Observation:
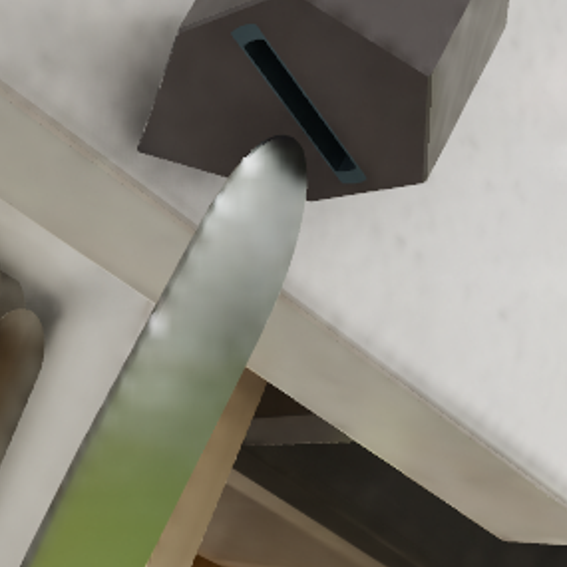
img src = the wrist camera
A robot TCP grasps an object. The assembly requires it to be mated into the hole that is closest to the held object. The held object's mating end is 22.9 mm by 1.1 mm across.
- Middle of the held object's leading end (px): [300, 150]
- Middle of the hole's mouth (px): [301, 109]
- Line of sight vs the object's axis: 52°
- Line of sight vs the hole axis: 53°
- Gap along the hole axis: 6.1 mm
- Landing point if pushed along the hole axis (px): [318, 116]
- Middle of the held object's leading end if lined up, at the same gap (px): [283, 142]
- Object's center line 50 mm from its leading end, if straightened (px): [138, 448]

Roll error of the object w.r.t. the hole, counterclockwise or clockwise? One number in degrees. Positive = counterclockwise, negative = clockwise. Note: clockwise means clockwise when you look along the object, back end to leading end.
-16

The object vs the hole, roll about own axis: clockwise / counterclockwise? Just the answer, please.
Clockwise

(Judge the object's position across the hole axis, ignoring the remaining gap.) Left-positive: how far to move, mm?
2.7 mm

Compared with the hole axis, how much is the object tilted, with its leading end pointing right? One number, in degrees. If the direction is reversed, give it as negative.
-1

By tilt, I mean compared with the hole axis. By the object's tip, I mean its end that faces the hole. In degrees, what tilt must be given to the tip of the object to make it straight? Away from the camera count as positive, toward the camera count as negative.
-3°
